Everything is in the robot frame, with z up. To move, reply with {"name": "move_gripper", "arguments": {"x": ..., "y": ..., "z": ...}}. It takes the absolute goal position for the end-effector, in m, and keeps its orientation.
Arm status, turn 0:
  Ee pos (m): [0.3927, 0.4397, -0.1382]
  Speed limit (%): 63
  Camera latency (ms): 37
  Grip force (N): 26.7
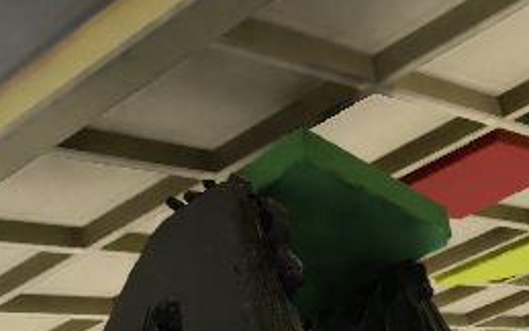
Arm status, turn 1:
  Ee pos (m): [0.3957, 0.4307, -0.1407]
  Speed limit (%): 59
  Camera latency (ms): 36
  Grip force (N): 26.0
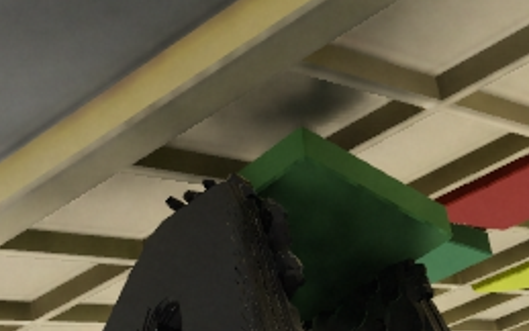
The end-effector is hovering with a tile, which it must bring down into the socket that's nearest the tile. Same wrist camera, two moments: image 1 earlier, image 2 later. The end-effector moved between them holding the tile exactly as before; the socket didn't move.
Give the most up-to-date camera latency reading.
36 ms

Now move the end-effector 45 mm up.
{"name": "move_gripper", "arguments": {"x": 0.3957, "y": 0.4307, "z": -0.0957}}
